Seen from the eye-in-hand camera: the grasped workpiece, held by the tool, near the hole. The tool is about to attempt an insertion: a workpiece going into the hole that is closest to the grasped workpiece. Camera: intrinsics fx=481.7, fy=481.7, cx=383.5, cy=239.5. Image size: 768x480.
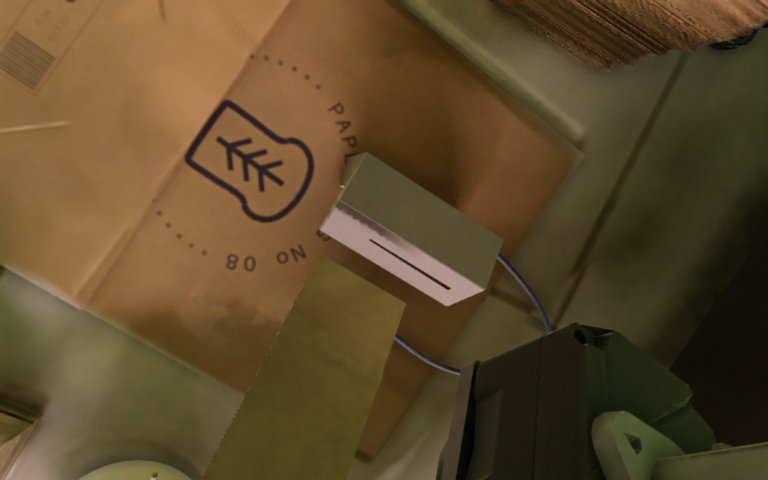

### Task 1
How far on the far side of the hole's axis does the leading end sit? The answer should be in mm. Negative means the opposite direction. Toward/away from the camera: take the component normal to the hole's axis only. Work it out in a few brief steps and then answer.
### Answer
Leading end at [363, 279], hole at [410, 265]
Gap along the axis ≈ 22.5 mm
Pushed straight in, it lands at [383, 239]
Its miss has a component of 12.0 px to the near side
Scale that way ≈ 0.95 px/mm
Offset = 12.0 / 0.95 = 12.6 mm
So: -12.6

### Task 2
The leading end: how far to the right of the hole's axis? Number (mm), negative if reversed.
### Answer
-16.7

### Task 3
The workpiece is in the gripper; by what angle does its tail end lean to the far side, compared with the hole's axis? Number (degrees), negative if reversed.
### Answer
-15

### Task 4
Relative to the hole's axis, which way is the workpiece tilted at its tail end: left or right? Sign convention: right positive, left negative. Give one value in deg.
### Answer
4

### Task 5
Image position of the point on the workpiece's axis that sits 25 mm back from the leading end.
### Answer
[344, 323]

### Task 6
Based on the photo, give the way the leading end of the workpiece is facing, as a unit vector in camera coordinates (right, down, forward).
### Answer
[0.28, -0.68, 0.68]

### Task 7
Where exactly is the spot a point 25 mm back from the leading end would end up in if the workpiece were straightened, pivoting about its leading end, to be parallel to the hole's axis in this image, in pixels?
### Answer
[338, 328]

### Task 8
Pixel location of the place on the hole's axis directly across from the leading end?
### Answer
[392, 304]
